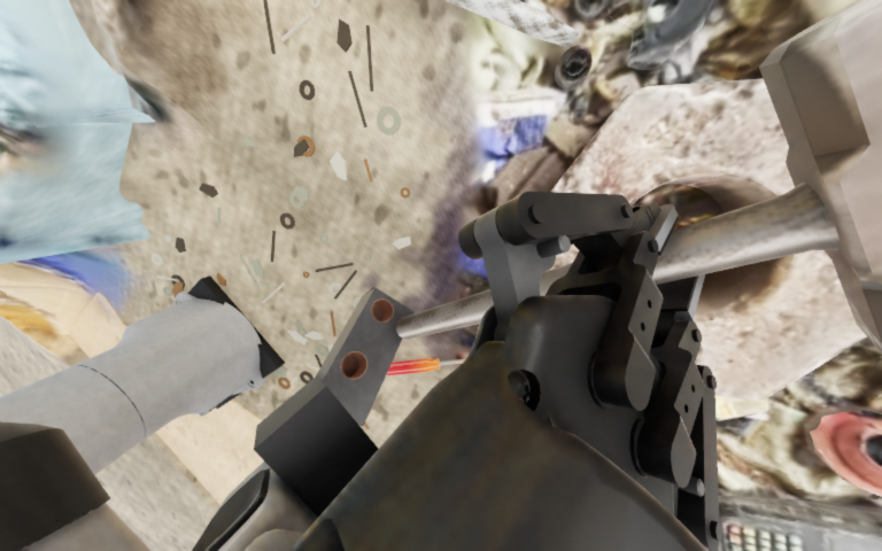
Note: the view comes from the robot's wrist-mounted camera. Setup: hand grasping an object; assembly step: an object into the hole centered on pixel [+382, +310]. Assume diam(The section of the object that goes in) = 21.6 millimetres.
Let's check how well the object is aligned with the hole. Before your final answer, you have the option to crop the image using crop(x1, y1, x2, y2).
crop(330, 250, 460, 380)
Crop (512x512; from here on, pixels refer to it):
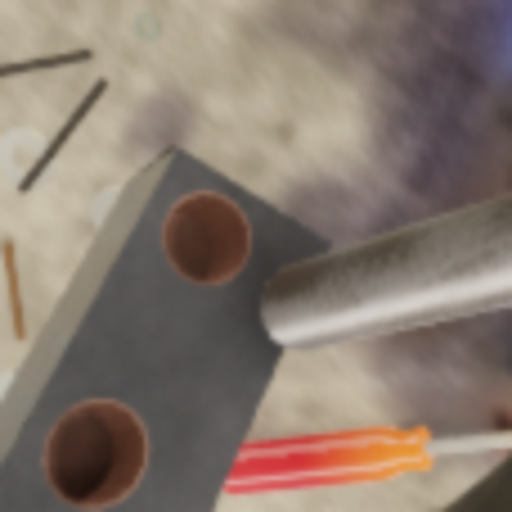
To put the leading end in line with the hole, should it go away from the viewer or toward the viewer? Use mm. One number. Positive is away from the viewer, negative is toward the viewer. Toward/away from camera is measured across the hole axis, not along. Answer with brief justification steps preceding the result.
Leading end at (294, 308), hole at (207, 237)
Gap along the axis ≈ 14.9 mm
Pushed straight in, it lands at (269, 315)
Its miss has a component of 33.5 px away from the viewer
Scale that way ≈ 3.53 px/mm
Offset = 33.5 / 3.53 = 9.5 mm
So: -9.5
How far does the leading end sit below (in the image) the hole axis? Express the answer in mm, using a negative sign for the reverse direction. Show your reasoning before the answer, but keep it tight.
Leading end at (294, 308), hole at (207, 237)
Gap along the axis ≈ 14.9 mm
Pushed straight in, it lands at (269, 315)
Its miss has a component of 94.4 px toward the bottom of the picture
Scale that way ≈ 3.83 px/mm
Offset = 94.4 / 3.83 = 24.6 mm
So: 24.6
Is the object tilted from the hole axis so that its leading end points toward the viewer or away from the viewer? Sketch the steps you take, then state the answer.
If it were straight, the object would be seen about 27° from end-on
It's seen about 35° from end-on
Its rear end leans 35 - 27 = 8° away from the viewer, so its leading end points toward the viewer
So: Toward
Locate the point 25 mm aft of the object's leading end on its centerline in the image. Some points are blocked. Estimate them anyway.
(352, 292)
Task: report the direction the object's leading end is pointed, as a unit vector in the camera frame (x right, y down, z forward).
[-0.65, 0.29, 0.70]
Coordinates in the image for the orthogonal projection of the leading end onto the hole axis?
(229, 227)
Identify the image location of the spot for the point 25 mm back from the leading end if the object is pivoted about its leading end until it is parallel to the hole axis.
(340, 295)
